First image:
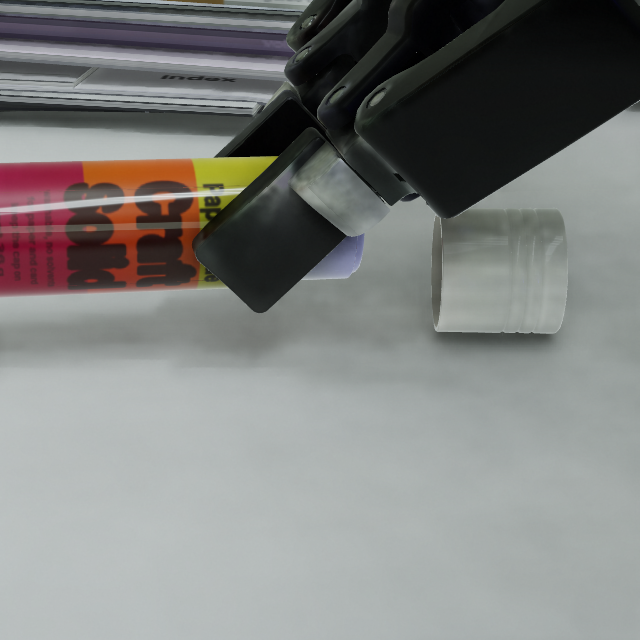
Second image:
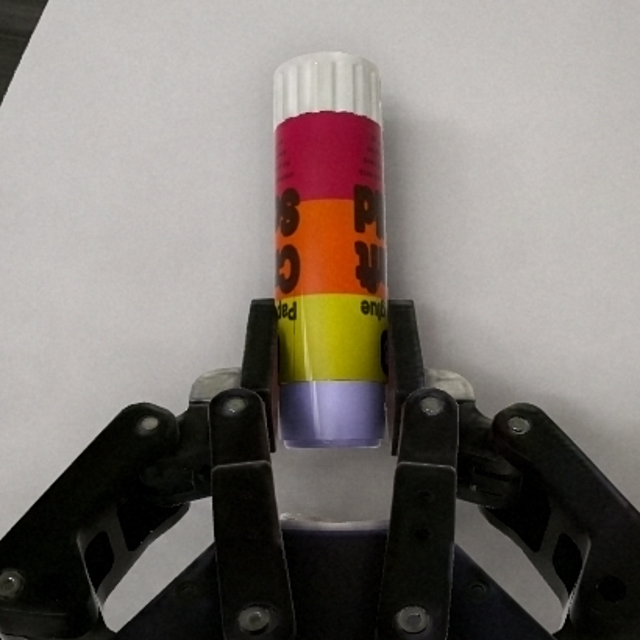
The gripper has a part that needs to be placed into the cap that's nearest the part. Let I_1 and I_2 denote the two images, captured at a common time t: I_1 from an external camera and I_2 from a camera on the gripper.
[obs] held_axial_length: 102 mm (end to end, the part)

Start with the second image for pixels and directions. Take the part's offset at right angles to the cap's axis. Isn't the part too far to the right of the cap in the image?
No
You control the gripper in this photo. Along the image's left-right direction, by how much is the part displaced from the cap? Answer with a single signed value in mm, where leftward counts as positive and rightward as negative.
+3.8 mm
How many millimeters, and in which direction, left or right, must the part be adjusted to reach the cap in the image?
3.8 mm, right
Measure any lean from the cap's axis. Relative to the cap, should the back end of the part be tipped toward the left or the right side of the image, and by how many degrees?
Toward the right side, 11 degrees
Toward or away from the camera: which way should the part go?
Away from the camera
